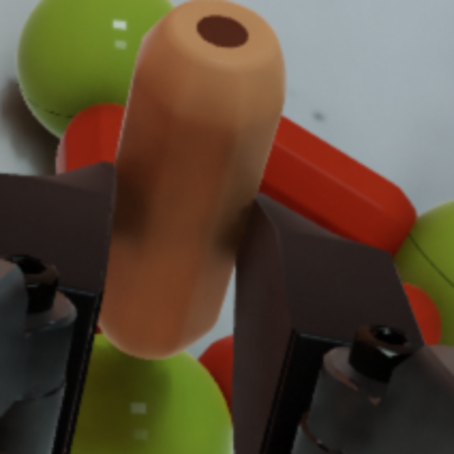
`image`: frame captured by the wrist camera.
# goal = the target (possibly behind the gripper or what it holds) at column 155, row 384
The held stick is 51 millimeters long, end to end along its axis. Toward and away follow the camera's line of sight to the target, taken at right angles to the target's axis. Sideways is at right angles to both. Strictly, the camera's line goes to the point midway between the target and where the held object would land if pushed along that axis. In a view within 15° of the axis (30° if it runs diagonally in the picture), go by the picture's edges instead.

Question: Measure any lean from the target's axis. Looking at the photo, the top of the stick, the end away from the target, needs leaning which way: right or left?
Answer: right
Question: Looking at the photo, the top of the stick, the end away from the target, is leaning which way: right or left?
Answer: left
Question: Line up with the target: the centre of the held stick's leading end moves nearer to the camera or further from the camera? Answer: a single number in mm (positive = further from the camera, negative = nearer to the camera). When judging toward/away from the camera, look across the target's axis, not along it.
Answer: 2.3
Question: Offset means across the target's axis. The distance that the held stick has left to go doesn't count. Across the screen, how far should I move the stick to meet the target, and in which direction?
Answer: 5.2 mm to the right
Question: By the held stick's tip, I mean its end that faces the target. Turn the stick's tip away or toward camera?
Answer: away
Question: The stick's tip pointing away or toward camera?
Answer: toward
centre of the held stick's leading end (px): x=146, y=325
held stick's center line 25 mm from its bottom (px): x=180, y=194
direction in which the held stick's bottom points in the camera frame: [-0.22, 0.73, 0.65]
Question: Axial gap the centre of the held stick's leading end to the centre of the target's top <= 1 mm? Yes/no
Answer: no
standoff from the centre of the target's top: 13.7 mm
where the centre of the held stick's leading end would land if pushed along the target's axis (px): x=117, y=378
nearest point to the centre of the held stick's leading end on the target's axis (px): x=186, y=332
